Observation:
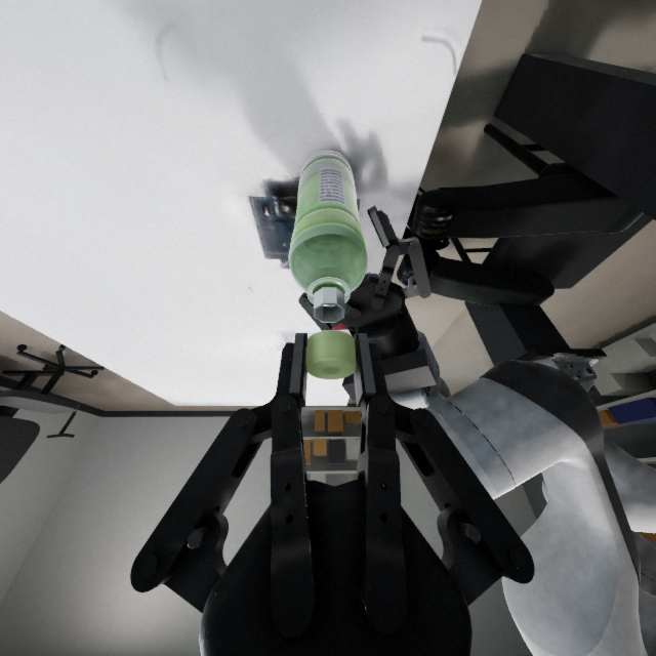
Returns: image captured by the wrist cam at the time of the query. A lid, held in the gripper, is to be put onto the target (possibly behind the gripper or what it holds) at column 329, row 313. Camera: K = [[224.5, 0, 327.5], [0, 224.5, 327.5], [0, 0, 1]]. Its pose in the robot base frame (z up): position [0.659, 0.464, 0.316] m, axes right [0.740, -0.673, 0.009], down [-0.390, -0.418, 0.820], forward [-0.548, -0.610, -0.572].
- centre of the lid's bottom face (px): (330, 343)
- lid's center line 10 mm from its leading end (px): (331, 358)
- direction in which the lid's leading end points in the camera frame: [0.00, -0.82, 0.57]
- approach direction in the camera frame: [-0.01, -0.82, 0.57]
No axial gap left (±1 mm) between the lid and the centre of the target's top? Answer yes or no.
no
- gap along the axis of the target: 28.6 mm
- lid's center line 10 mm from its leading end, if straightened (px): (331, 358)
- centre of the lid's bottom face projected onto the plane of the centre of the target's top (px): (330, 307)
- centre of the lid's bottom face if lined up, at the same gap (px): (329, 348)
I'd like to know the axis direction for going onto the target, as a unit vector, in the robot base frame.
[0.00, 0.00, -1.00]
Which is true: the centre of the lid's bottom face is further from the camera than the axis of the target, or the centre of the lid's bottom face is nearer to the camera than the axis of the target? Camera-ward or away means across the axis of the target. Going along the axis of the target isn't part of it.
nearer
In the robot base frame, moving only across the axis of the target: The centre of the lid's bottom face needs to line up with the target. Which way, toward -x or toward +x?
-x
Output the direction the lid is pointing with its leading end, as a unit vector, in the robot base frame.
[0.01, 0.00, -1.00]
